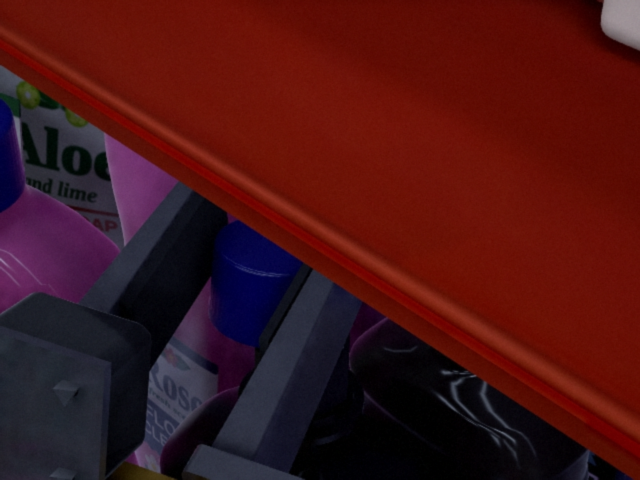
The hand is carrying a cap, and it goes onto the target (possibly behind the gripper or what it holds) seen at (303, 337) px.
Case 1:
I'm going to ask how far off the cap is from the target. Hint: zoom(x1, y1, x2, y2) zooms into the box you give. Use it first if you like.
zoom(140, 190, 380, 430)
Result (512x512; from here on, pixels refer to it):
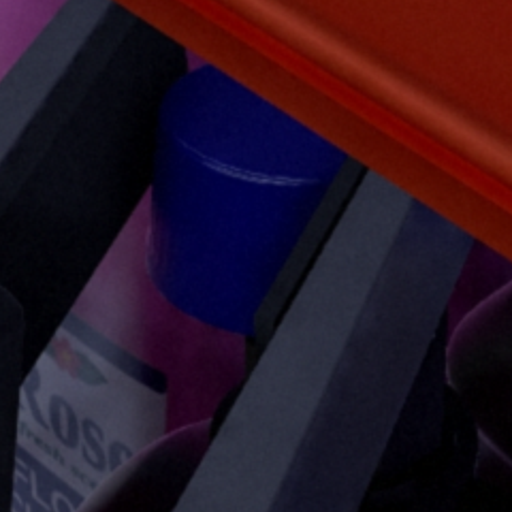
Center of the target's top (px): (348, 315)
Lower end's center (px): (277, 263)
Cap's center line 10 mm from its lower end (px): (283, 184)
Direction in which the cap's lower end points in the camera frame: [-0.08, 0.86, 0.50]
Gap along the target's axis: 4.2 mm
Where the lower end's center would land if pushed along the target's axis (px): (277, 293)

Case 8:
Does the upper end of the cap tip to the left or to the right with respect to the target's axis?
Right

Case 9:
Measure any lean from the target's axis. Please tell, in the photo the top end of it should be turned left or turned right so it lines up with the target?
left

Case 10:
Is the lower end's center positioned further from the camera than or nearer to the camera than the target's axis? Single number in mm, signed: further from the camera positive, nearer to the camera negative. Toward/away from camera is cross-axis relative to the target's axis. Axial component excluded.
3.4

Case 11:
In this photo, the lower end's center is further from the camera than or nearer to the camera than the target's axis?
Further

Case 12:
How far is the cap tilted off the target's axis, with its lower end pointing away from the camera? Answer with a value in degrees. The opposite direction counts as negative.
-6

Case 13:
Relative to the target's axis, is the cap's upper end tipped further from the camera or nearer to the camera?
Further
